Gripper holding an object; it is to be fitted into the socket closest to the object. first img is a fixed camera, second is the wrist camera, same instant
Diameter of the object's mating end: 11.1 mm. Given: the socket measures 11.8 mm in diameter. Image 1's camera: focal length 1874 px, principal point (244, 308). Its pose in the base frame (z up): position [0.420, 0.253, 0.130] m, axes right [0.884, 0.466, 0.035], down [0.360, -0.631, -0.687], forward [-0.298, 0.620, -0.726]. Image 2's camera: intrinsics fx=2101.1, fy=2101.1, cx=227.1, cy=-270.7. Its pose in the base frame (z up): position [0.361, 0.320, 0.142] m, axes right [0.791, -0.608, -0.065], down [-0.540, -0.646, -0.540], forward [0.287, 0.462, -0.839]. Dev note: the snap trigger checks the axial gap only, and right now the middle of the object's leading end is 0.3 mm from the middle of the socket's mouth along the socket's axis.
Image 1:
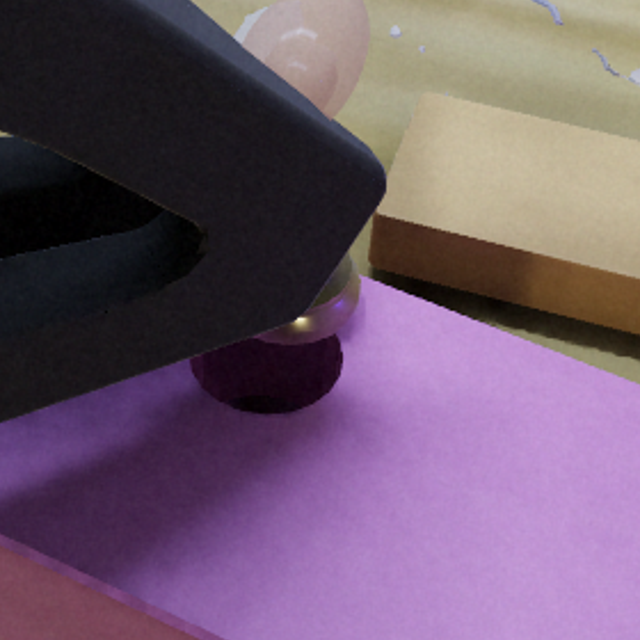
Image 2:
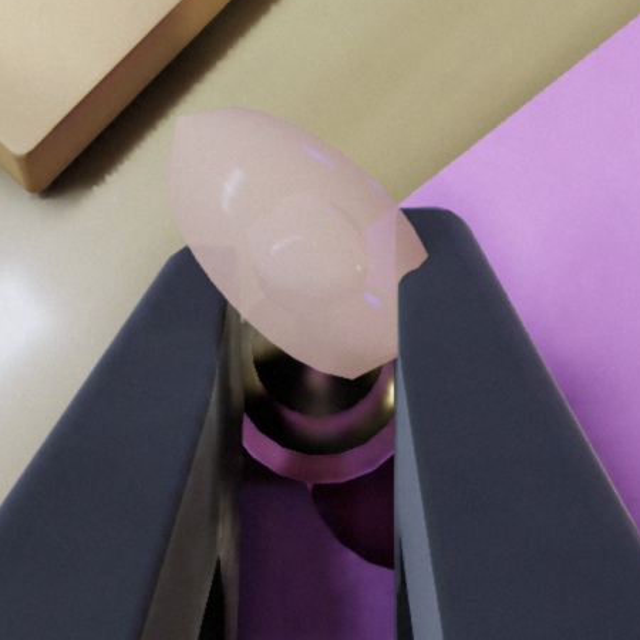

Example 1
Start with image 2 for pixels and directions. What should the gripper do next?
Move the object 5 mm right and 4 mm down in the image. Then guide it straight in.
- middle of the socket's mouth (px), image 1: (266, 355)
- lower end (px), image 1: (288, 295)
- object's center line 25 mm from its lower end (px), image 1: (300, 46)
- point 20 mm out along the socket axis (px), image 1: (278, 160)
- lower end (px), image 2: (321, 380)
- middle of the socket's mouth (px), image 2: (412, 457)
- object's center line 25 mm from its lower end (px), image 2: (307, 236)
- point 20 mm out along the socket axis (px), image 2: (416, 350)
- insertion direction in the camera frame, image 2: [0.06, 0.54, 0.84]
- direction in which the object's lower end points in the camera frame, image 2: [0.06, 0.52, 0.85]
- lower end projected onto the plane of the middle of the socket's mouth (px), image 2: (321, 381)
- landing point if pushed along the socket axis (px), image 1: (288, 297)
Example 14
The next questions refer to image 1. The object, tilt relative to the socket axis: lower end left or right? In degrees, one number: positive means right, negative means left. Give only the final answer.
1
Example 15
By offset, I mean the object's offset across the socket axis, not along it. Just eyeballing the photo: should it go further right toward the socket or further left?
It should go further left.
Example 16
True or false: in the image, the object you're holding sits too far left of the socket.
False
